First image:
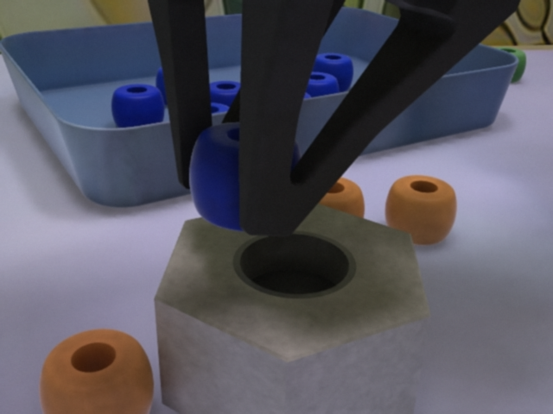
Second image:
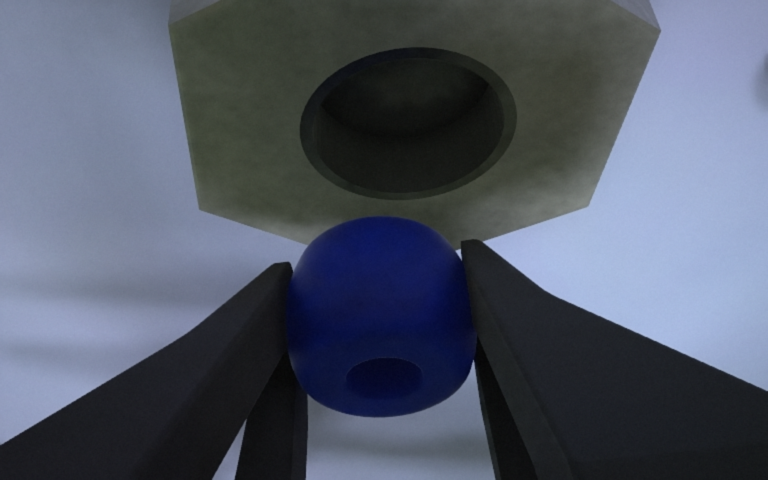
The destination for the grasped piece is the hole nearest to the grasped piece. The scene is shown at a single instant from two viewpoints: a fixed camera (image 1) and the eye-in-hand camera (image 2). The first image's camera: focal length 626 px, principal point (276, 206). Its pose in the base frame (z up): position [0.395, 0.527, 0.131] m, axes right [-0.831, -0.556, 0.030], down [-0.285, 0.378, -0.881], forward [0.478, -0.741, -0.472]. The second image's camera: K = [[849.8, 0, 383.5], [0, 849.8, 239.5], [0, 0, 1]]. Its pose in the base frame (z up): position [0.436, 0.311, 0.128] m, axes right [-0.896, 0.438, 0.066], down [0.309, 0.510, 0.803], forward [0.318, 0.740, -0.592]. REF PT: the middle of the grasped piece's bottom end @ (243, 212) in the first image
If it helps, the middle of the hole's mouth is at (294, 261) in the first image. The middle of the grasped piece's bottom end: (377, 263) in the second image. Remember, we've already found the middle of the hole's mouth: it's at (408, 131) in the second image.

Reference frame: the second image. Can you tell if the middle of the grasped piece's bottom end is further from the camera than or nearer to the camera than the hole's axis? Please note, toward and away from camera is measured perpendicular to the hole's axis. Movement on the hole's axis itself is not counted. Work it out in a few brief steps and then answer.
The second image: leading end at (377, 263), hole at (408, 131)
The first image: leading end at (243, 212), hole at (294, 261)
Let g be the gap along the axis, d the offset away from the second image's camera, and s the offset to the right in the second image
s ≈ -6.7 mm
In the second image it looks 19.8 mm out along the axis: 0.73 g + 0.69 d + 0.02 s = 19.8
In the first image it looks 12.0 mm out along the axis: 0.84 g - 0.33 d - 0.44 s = 12.0
Solving: g = 15.6 mm, d = 12.4 mm
Answer: Further
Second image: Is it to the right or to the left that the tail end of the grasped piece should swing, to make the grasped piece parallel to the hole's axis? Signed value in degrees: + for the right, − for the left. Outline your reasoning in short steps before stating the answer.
Leading end at (377, 263)
20 mm back along its center line: (384, 372)
If it were straight, that would be at (386, 377)
The difference has a component of 1.7 px to the left
At about 7.03 px/mm, that's 1.7 / 7.03 = 0.2 mm
Its tail end leans asin(0.2 / 20) = 1° that way, so its leading end points to the right
Answer: 1
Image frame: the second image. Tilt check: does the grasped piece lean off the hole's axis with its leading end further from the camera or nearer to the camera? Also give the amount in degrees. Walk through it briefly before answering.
Leading end at (377, 263)
20 mm back along its center line: (384, 372)
If it were straight, that would be at (386, 377)
The difference has a component of 5.2 px nearer to the camera
At about 3.27 px/mm, that's 5.2 / 3.27 = 1.6 mm
Its tail end leans asin(1.6 / 20) = 5° that way, so its leading end points further from the camera
Answer: Further, 5 degrees
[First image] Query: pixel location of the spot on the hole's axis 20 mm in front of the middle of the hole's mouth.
(297, 197)
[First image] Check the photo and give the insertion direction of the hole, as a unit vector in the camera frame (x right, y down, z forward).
[-0.03, 0.88, 0.47]
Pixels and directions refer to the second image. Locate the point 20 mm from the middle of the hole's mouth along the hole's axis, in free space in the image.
(420, 233)
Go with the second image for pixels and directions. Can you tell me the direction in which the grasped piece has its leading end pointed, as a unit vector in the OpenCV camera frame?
[-0.05, -0.75, 0.65]
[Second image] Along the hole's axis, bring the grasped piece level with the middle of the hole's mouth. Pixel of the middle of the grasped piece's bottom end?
(372, 186)
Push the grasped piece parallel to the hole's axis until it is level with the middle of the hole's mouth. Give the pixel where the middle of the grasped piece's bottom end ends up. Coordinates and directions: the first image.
(242, 263)
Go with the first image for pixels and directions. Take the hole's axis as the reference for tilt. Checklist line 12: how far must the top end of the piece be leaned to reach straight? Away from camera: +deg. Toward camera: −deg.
-3°
